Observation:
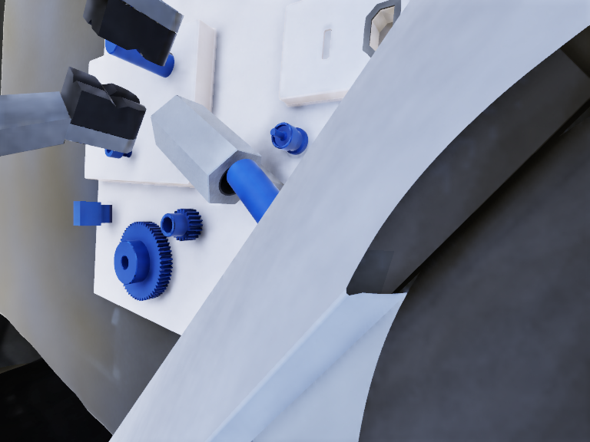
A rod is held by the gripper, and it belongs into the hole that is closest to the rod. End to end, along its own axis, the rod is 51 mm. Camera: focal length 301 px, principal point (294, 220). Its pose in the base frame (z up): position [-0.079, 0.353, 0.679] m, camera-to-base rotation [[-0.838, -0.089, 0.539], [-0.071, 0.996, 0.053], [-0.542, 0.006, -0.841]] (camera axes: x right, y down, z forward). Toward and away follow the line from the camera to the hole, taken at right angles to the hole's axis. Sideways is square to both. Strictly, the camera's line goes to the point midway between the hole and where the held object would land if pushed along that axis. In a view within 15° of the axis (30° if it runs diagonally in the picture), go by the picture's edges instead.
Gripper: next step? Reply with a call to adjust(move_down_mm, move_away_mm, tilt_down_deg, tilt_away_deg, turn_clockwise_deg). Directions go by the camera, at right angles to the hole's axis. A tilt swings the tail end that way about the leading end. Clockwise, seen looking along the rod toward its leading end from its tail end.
adjust(4.1, 5.8, -7, 7, 0)
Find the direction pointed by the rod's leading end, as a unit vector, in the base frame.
[0.79, -0.59, -0.16]
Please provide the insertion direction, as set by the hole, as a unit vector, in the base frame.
[0.84, -0.55, 0.00]
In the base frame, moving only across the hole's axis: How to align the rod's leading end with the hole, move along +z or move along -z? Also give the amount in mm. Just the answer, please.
4 mm -z
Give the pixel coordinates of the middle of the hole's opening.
(236, 179)
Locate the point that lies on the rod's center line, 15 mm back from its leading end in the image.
(258, 193)
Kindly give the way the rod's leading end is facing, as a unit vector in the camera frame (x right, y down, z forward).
[-0.54, -0.66, 0.53]
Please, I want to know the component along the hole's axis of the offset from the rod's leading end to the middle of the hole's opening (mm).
4
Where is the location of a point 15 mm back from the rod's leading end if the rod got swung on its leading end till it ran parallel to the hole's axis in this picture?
(263, 192)
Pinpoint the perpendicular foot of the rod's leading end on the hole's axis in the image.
(241, 184)
